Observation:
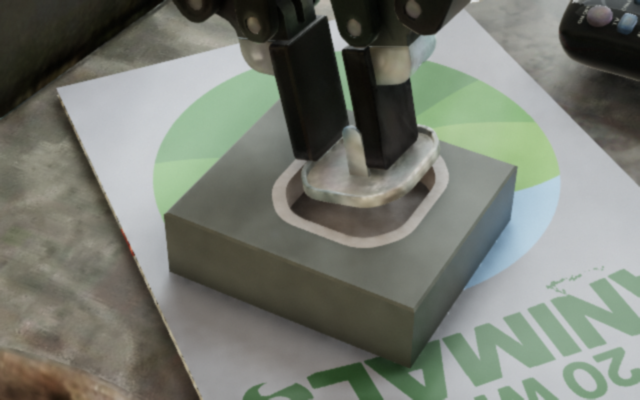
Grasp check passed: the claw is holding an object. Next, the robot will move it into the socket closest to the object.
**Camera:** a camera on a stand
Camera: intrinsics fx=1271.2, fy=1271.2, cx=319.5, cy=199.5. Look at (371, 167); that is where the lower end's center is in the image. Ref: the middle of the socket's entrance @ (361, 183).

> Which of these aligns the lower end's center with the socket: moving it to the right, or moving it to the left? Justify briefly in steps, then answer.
Lower end at (371, 167), socket at (361, 183)
Gap along the axis ≈ 4.5 mm
Pushed straight in, it lands at (371, 179)
Its miss has a component of 10.1 px to the right
Scale that way ≈ 3.52 px/mm
Offset = 10.1 / 3.52 = 2.9 mm
Answer: left

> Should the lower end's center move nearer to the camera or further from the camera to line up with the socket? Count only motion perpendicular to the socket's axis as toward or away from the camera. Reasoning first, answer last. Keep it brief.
Lower end at (371, 167), socket at (361, 183)
Gap along the axis ≈ 4.5 mm
Pushed straight in, it lands at (371, 179)
Its miss has a component of 4.9 px further from the camera
Scale that way ≈ 2.24 px/mm
Offset = 4.9 / 2.24 = 2.2 mm
Answer: nearer

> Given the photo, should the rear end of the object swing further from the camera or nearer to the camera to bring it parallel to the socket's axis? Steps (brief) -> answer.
Lower end at (371, 167)
10 mm back along its center line: (366, 136)
If it were straight, that would be at (373, 139)
The difference has a component of 2.6 px further from the camera
At about 2.2 px/mm, that's 2.6 / 2.2 = 1.2 mm
Its rear end leans asin(1.2 / 10) = 7° that way, so its lower end points nearer to the camera
Answer: nearer
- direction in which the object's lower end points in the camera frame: [0.18, 0.83, 0.53]
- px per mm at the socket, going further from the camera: 2.3
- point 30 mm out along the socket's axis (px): (363, 97)
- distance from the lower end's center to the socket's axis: 3.6 mm
